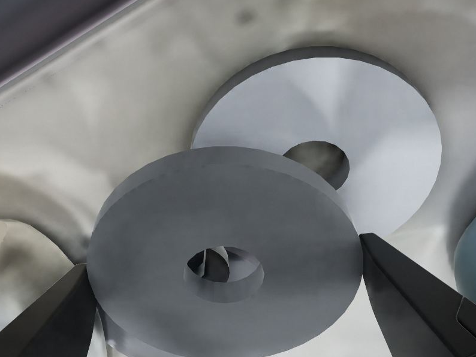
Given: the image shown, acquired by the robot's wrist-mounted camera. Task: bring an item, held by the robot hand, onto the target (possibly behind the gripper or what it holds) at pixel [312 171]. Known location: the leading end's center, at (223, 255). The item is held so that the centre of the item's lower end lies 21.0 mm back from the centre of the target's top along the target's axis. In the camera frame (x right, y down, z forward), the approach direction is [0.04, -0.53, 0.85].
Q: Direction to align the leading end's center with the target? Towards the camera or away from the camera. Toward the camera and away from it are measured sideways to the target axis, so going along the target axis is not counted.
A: towards
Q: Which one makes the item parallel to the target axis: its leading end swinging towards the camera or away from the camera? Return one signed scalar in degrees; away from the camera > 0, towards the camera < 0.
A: -0.5
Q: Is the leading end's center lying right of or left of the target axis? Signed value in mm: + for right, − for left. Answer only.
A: -28.7
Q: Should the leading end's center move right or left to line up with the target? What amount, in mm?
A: right, 28.7 mm
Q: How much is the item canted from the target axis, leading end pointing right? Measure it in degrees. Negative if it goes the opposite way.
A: -0.7
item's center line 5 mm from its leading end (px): (223, 268)
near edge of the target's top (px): (305, 57)
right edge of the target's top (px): (442, 156)
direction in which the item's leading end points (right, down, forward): [0.03, -0.52, 0.85]
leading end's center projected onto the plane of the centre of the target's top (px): (222, 206)
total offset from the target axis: 30.5 mm
